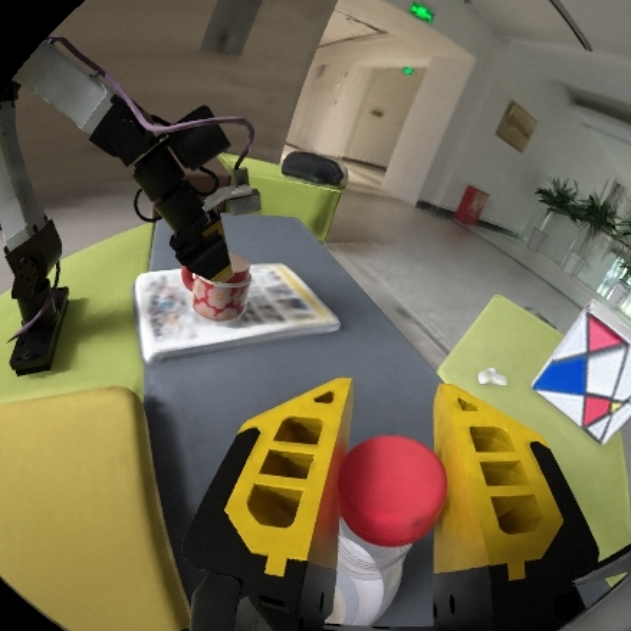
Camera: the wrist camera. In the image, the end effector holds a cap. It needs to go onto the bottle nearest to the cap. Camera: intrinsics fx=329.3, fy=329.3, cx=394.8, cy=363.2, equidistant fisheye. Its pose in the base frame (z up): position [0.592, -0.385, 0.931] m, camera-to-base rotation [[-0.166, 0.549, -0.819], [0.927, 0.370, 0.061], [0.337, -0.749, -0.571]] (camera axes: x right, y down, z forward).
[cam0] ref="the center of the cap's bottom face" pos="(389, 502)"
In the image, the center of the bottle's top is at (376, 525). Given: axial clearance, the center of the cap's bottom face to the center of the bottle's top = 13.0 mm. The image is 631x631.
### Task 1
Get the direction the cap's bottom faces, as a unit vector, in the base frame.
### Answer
[-0.03, 0.26, -0.97]
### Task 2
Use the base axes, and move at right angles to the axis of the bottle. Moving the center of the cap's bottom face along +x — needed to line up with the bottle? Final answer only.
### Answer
yes
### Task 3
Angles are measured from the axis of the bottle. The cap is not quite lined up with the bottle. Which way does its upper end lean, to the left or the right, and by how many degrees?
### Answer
To the left, 15°
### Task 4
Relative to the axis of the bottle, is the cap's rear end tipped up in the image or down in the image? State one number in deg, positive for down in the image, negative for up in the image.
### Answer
-1
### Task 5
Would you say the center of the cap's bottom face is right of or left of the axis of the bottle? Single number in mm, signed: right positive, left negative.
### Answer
0.1
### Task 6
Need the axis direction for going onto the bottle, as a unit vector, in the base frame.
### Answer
[0.00, 0.00, -1.00]
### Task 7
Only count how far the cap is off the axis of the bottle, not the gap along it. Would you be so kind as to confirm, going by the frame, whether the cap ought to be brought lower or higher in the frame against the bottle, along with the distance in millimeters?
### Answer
Lower, 2.5 mm
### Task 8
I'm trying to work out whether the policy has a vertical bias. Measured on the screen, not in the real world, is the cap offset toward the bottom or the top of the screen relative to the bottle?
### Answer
Top
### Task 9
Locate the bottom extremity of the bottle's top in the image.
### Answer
(375, 563)
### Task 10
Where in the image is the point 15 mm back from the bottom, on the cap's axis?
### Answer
(393, 476)
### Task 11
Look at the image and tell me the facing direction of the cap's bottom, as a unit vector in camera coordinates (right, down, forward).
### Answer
[-0.08, 0.80, 0.59]
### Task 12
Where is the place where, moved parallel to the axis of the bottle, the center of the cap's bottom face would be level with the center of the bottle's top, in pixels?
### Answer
(377, 519)
